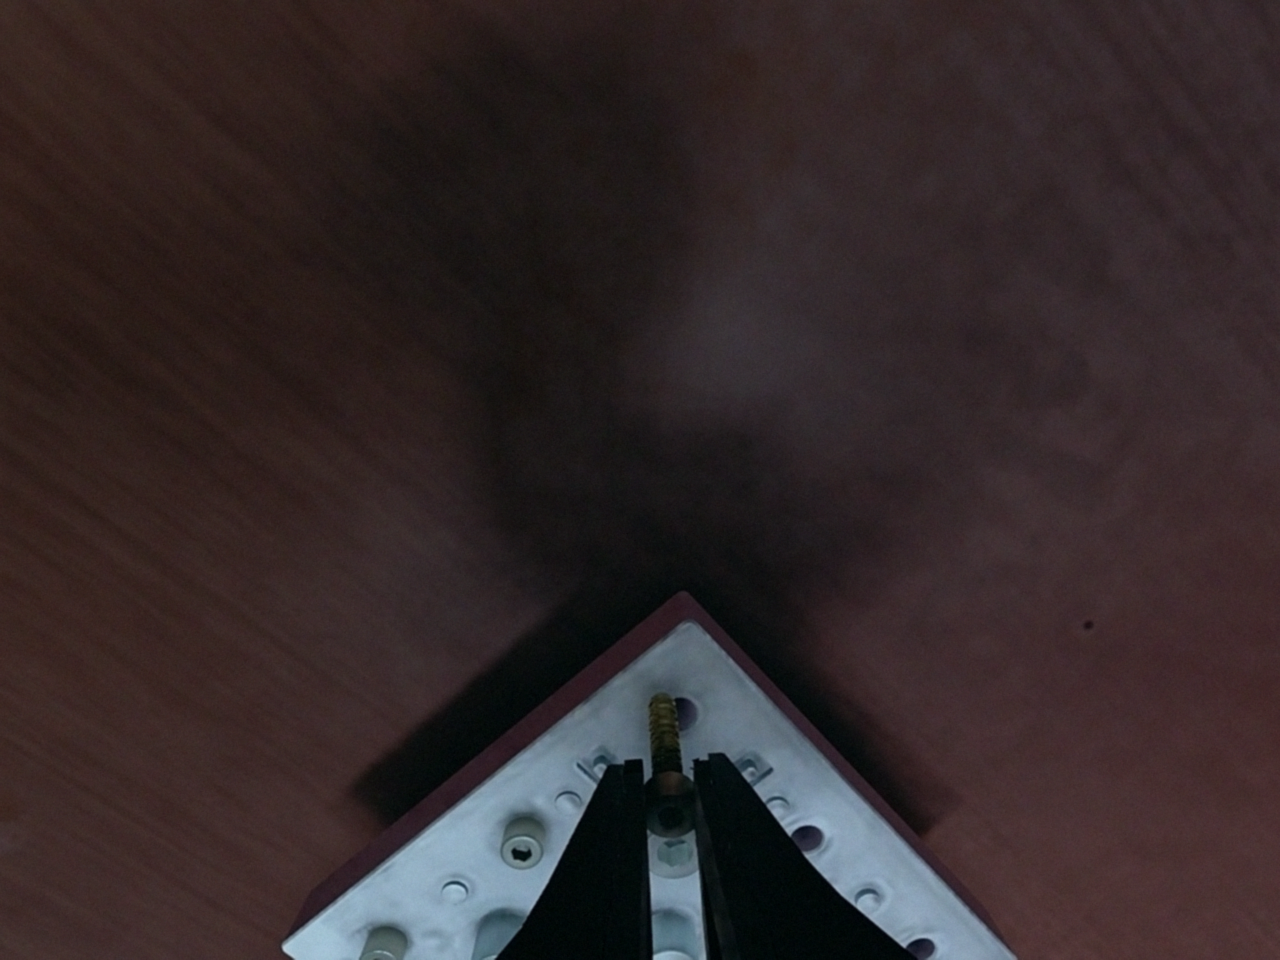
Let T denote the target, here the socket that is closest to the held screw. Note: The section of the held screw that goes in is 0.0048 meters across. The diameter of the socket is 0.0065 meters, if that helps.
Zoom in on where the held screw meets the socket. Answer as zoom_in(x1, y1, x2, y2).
zoom_in(530, 550, 810, 830)
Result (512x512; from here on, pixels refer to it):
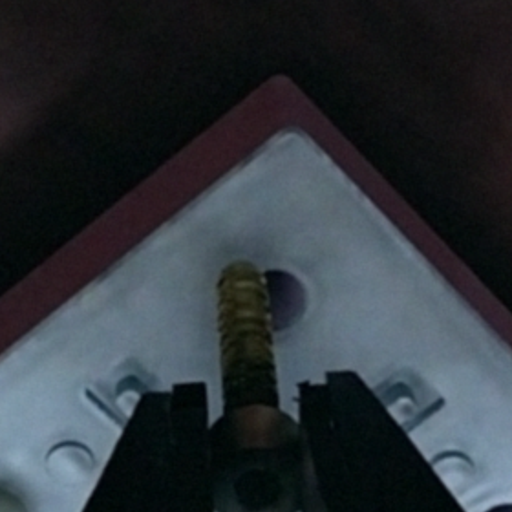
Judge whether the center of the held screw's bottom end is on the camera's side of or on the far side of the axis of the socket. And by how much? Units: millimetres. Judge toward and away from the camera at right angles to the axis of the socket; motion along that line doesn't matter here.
camera's side, 4.8 mm
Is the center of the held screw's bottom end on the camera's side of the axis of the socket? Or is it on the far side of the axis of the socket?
camera's side
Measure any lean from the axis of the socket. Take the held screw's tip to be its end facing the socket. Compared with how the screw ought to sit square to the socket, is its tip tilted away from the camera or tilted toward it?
Toward it
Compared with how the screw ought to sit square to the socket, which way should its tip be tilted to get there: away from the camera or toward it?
Away from the camera
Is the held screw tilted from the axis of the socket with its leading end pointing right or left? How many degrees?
right, 1.1°
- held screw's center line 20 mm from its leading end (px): (253, 441)
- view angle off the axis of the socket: 36.8°
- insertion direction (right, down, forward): [-0.03, -0.27, 0.96]
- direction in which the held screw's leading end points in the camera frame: [-0.02, -0.33, 0.94]
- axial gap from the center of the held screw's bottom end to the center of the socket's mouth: 1.9 mm
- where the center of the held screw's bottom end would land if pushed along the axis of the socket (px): (238, 263)
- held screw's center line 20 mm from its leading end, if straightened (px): (256, 427)
